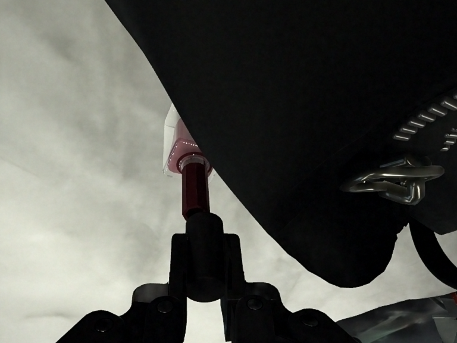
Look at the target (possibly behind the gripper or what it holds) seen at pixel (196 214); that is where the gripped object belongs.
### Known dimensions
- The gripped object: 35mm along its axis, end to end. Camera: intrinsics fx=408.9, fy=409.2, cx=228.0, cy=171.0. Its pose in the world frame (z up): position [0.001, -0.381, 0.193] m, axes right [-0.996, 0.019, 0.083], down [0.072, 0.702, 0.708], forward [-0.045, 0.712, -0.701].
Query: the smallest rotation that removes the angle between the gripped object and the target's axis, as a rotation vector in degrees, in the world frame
[-6, -1, 0]
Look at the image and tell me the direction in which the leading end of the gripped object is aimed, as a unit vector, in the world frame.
[-0.02, 0.10, -0.99]
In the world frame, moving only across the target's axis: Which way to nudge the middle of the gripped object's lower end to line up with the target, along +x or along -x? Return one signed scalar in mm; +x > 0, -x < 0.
3.4
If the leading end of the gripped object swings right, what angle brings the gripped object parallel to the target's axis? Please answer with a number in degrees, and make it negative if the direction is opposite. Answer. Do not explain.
-1
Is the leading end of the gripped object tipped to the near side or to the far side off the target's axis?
far side
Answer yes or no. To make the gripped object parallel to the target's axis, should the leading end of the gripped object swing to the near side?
yes
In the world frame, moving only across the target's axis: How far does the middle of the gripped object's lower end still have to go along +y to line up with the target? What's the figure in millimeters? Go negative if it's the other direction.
-2.2
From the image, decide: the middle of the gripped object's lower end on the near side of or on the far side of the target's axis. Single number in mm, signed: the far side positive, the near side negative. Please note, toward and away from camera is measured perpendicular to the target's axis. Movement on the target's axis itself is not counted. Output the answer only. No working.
2.1
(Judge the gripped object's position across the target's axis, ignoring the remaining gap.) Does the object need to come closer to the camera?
Yes.
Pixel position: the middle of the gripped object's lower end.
(204,224)
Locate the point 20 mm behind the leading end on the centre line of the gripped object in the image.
(205,260)
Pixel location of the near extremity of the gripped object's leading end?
(204,211)
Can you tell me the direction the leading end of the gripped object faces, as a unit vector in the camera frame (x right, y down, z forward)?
[-0.06, -0.64, 0.77]
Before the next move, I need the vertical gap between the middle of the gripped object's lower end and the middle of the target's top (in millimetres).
4.4
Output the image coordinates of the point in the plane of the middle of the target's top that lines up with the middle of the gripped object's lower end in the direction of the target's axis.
(204,216)
